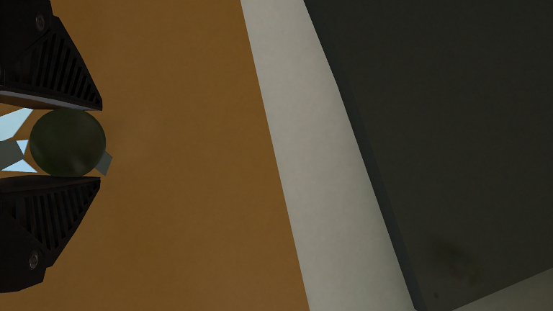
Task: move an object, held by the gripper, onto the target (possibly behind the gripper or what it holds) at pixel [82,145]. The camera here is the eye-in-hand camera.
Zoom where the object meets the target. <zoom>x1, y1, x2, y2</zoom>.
<zoom>10, 90, 130, 210</zoom>
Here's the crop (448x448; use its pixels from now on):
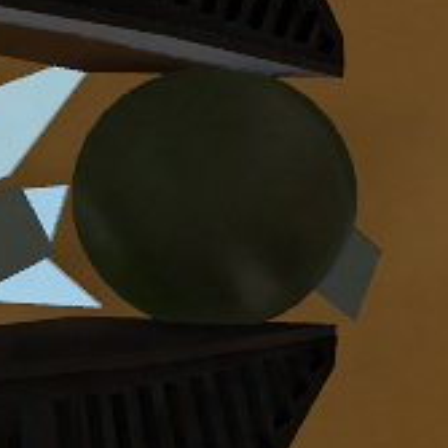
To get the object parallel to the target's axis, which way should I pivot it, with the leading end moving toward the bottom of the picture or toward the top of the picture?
Down
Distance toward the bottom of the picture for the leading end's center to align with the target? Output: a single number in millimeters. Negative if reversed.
2
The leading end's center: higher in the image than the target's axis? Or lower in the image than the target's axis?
Higher
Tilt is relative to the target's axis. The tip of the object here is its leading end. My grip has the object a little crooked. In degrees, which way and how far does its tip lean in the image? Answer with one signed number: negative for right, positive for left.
-4°
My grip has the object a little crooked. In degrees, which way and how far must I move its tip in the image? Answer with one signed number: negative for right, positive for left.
4°
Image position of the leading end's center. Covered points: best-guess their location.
[225, 194]
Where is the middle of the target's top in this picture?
[269, 207]
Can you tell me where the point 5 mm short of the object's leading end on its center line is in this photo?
[214, 199]
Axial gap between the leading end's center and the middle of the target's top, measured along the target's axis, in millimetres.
Unclear when looking along the axis: probably 14 to 40 mm. A look from the side would help.
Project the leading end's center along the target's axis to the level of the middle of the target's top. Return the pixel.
[262, 187]
